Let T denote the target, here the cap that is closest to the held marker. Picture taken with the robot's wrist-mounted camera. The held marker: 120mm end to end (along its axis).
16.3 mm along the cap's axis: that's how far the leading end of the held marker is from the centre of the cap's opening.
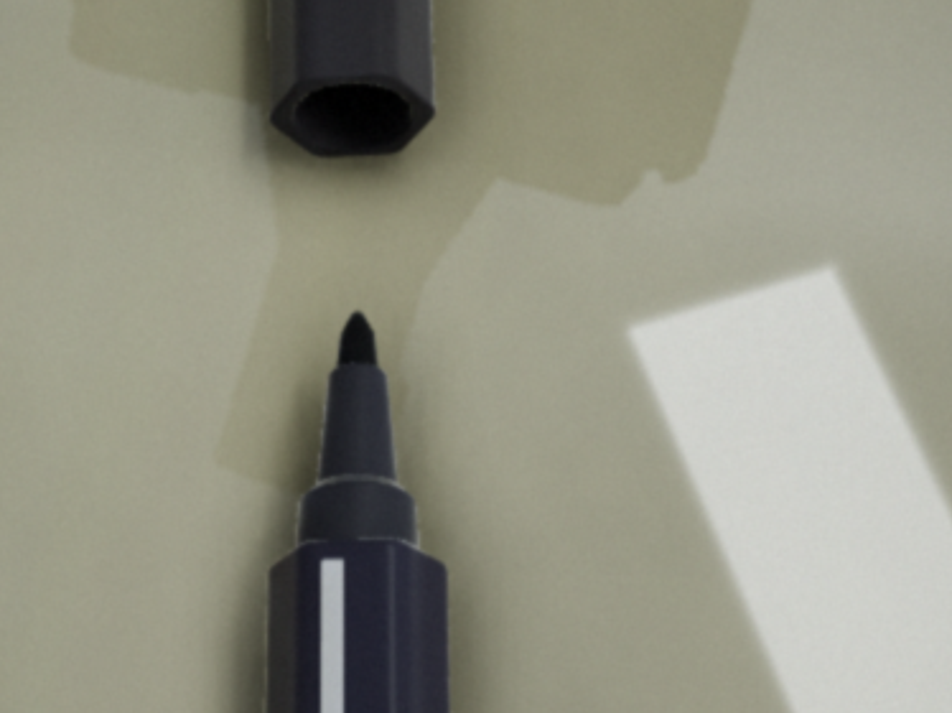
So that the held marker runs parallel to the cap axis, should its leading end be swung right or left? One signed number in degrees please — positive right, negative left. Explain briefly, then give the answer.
Leading end at x=357, y=311
20 mm back along its center line: x=357, y=603
If it were straight, that would be at x=363, y=603
The difference has a component of 5.8 px left
At about 16.42 px/mm, that's 5.8 / 16.42 = 0.4 mm
Its back end leans asin(0.4 / 20) = 1° that way, so its leading end points right
Answer: -1
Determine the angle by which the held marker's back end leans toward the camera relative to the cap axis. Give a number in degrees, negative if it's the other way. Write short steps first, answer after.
If it were straight, the held marker would be seen about 62° from end-on
It's seen about 62° from end-on
Its back end leans 62 - 62 = 0°
Answer: 0
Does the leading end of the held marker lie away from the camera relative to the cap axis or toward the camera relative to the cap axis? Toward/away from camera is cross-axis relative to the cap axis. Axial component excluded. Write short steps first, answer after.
Leading end at x=357, y=311, cap at x=352, y=118
Gap along the axis ≈ 16.3 mm
Pushed straight in, it lands at x=353, y=98
Its miss has a component of 19.4 px toward the camera
Scale that way ≈ 8.23 px/mm
Offset = 19.4 / 8.23 = 2.4 mm
Answer: Toward
